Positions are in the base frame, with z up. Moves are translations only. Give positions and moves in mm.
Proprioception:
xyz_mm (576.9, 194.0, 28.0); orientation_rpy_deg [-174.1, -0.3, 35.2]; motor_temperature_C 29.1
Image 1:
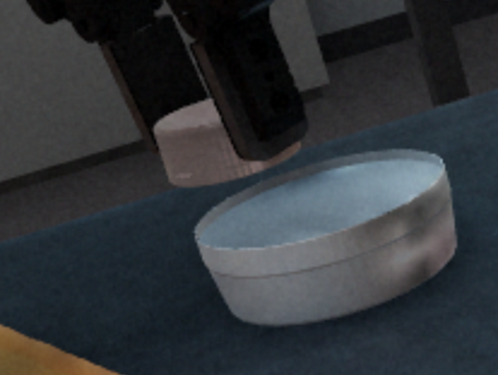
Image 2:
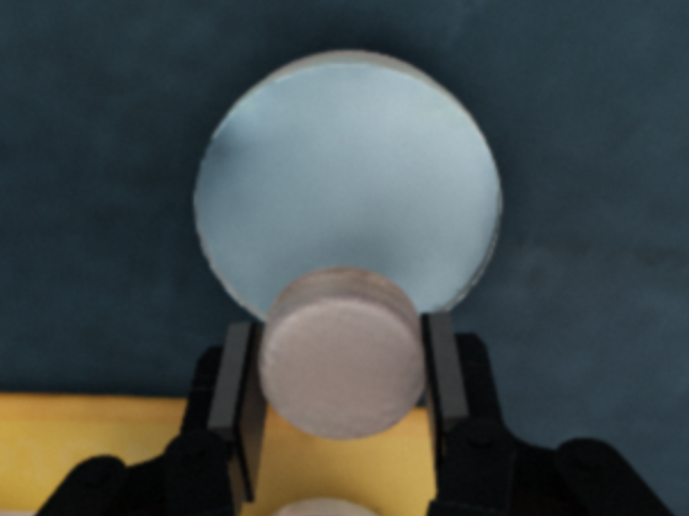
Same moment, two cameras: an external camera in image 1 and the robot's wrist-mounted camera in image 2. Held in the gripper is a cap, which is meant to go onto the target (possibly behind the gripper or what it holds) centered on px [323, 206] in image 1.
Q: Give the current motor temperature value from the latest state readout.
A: 29.1 C
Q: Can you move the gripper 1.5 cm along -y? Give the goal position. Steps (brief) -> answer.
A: Now at (576.9, 194.0, 28.0)
Move by (0.0, -15.0, 0.0)
x: 576.9 + 0.0 = 576.9
y: 194.0 - 15.0 = 179.0
z: 28.0 + 0.0 = 28.0
=> (576.9, 179.0, 28.0)
